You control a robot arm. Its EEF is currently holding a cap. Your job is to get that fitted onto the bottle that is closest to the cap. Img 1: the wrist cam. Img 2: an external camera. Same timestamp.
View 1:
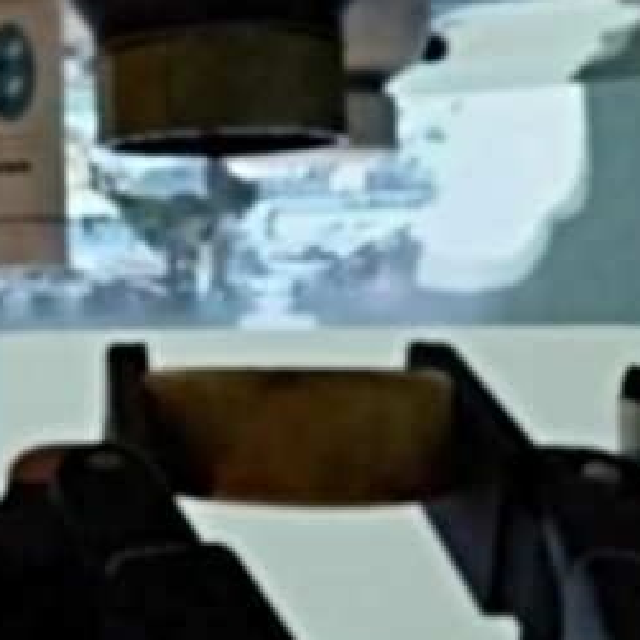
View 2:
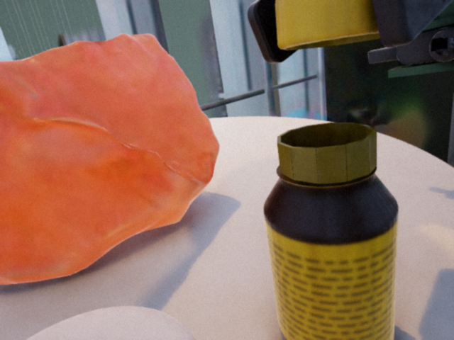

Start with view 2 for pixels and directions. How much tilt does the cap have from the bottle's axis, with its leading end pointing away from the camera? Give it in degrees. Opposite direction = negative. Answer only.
-4
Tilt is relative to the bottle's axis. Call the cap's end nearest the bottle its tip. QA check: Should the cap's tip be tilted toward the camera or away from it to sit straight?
The tip should be tilted 4° away from the camera.
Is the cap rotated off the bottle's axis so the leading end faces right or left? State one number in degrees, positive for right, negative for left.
-1
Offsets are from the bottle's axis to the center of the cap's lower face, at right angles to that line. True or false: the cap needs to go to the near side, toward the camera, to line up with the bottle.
False
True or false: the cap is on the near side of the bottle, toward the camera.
True
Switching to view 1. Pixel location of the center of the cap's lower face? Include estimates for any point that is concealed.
(289, 368)
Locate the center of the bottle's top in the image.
(221, 147)
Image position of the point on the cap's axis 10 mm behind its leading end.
(291, 441)
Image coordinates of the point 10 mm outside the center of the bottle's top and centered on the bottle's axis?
(223, 216)
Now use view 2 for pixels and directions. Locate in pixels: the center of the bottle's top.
(323, 133)
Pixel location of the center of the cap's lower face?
(342, 42)
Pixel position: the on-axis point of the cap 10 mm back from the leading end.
(342, 8)
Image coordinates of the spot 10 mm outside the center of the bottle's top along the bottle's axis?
(322, 107)
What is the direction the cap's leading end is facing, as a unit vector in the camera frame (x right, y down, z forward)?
[0.13, 0.95, 0.28]
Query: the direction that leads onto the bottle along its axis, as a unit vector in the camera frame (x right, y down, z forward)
[0.16, 0.93, 0.34]
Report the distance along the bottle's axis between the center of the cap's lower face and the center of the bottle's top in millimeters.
31.4 mm
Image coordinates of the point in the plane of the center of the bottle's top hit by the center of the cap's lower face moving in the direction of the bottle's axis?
(345, 134)
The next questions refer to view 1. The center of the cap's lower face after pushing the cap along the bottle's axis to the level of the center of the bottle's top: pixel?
(280, 144)
